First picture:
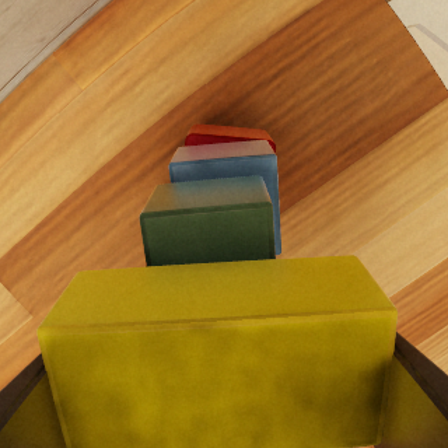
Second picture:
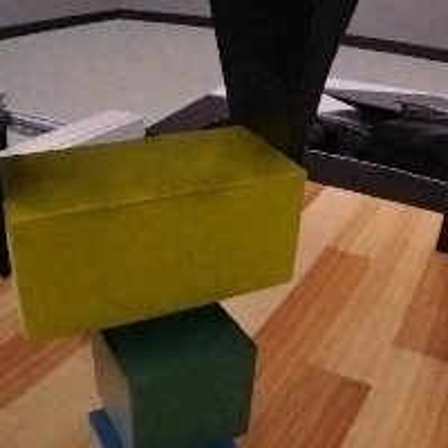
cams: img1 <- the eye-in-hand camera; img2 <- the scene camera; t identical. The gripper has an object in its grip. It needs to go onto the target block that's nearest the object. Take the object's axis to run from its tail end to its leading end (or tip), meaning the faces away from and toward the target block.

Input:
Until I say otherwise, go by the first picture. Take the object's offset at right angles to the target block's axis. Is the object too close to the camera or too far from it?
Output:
Too far
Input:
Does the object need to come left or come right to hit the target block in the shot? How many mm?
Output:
Left, 2 mm
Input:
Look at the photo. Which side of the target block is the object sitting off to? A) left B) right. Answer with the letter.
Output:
B
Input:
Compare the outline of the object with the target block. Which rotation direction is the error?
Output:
Clockwise
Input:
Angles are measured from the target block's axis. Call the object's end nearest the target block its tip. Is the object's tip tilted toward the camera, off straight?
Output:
No.
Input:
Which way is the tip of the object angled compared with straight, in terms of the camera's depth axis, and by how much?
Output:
Away from the camera, 3°
